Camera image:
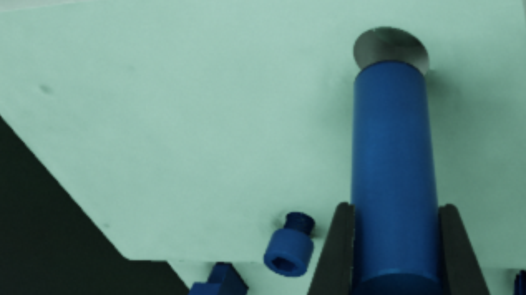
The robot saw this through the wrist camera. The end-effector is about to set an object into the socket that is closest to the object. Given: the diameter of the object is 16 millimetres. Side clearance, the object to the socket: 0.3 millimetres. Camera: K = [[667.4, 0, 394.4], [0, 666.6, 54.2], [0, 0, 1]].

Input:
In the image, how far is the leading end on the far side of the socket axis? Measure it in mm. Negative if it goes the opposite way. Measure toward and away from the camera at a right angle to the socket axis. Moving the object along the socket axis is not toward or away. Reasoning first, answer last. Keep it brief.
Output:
Leading end at [389, 86], socket at [390, 57]
Gap along the axis ≈ 4.4 mm
Pushed straight in, it lands at [393, 72]
Its miss has a component of 13.4 px away from the camera
Scale that way ≈ 3.29 px/mm
Offset = 13.4 / 3.29 = 4.1 mm
=> 4.1

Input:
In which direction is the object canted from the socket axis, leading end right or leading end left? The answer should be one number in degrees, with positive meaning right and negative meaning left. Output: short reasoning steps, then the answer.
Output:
Leading end at [389, 86]
30 mm back along its center line: [394, 197]
If it were straight, that would be at [358, 196]
The difference has a component of 34.5 px right
At about 5.43 px/mm, that's 34.5 / 5.43 = 6.4 mm
Its rear end leans asin(6.4 / 30) = 12° that way, so its leading end points left
=> -12

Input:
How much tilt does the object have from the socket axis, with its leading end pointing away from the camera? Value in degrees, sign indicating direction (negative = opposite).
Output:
4

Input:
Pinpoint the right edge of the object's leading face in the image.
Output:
[425, 91]

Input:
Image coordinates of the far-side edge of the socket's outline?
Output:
[383, 83]

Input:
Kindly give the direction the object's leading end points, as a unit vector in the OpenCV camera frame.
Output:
[-0.03, -0.65, 0.76]

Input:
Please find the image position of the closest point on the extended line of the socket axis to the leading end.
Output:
[386, 71]

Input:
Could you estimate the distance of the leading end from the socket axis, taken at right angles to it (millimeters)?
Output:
4.3
